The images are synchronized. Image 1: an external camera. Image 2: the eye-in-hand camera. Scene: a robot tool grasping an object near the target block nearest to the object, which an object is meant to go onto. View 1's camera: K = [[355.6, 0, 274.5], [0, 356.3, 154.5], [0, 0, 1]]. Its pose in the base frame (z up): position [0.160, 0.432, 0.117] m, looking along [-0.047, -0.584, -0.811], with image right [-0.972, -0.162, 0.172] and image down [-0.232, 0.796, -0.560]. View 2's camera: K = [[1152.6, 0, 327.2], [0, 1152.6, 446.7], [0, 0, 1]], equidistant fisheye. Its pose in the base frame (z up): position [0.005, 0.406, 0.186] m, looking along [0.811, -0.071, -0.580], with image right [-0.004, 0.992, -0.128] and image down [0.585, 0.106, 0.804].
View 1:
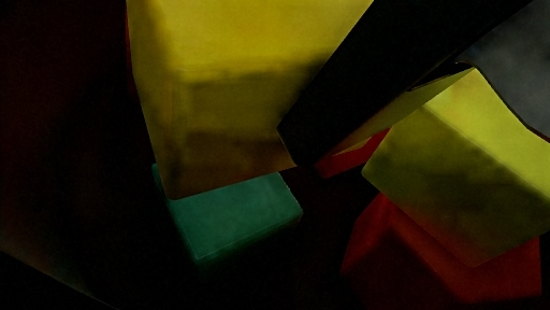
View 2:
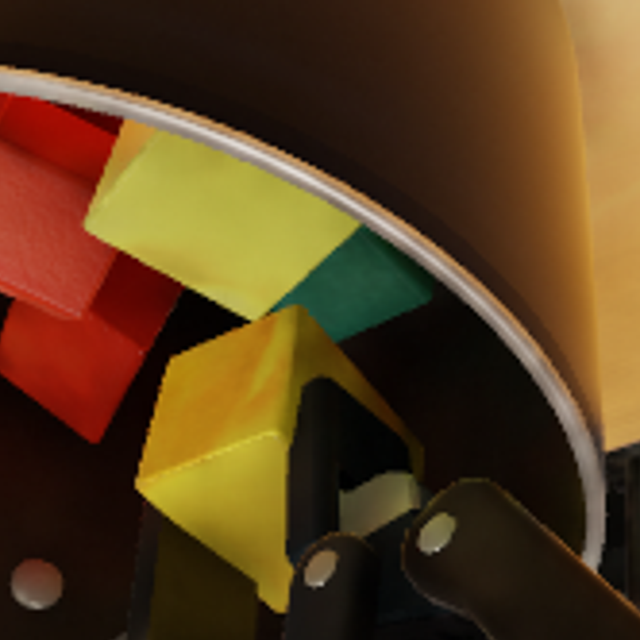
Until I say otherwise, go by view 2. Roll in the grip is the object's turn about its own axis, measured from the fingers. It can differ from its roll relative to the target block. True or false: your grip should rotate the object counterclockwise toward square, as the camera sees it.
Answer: True

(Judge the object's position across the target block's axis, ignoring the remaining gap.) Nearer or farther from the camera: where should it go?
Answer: farther

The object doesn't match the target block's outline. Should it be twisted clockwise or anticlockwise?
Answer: anticlockwise

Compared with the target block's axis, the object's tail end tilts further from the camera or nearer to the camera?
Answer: Nearer

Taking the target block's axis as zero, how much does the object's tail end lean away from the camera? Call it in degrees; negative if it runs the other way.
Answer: -6
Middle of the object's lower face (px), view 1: (250, 112)
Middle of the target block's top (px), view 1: (227, 187)
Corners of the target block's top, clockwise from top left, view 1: (148, 162), (252, 127), (306, 212), (195, 266)
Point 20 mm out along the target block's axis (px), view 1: (233, 144)
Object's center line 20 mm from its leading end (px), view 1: (278, 31)
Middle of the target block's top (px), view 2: (322, 282)
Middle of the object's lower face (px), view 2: (299, 403)
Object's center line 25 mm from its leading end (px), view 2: (281, 515)
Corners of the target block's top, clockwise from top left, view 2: (208, 264), (333, 198), (435, 302), (312, 355)
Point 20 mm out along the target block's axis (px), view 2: (307, 360)
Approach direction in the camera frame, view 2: [0.13, -0.80, 0.58]
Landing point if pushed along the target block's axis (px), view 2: (323, 273)
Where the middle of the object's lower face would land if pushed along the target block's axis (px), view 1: (236, 190)
